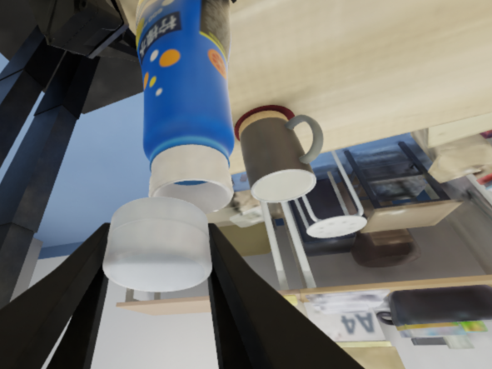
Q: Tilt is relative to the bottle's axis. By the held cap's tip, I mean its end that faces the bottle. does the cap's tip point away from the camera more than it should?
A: yes
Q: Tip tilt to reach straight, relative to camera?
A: 8.2° toward the camera.
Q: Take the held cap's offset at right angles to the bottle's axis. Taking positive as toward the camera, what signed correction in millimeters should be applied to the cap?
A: +11.0 mm
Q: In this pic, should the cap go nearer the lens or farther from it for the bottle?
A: Nearer
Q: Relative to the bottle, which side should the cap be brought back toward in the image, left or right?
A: Right
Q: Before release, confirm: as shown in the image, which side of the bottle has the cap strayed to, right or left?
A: Left
